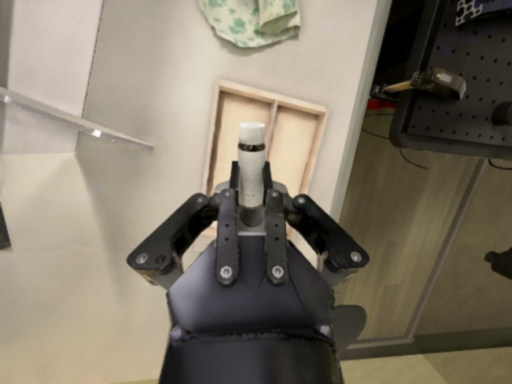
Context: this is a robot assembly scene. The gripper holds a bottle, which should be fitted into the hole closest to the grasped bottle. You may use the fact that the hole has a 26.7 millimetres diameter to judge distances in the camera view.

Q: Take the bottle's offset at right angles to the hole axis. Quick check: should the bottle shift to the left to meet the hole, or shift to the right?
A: It should shift to the right.

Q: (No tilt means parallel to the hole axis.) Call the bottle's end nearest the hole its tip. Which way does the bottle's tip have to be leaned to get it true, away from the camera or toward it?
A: Away

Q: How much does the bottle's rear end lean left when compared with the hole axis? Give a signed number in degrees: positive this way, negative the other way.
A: 15

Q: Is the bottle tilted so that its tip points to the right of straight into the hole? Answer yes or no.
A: yes

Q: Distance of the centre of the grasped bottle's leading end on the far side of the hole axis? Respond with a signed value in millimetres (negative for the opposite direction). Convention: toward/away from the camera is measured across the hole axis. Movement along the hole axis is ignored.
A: 0
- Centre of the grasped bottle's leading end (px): (250, 202)
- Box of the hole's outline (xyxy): [239, 207, 263, 227]
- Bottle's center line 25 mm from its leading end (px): (251, 181)
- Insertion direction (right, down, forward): [-0.24, 0.67, 0.70]
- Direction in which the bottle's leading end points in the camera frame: [-0.03, 0.84, 0.54]
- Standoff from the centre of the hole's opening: 21 mm
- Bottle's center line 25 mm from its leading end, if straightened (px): (256, 186)
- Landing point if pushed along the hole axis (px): (246, 214)
